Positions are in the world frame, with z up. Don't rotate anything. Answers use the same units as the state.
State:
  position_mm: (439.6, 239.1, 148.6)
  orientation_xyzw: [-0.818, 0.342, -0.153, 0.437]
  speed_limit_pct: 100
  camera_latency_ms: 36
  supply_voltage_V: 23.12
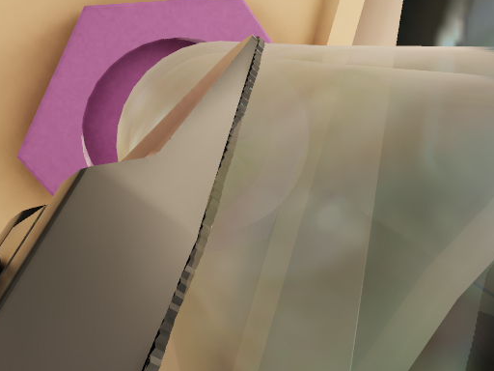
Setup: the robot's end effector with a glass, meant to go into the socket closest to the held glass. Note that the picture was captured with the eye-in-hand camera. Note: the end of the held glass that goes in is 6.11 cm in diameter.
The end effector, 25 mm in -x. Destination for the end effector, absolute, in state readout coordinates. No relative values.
(414.6, 239.1, 148.6)
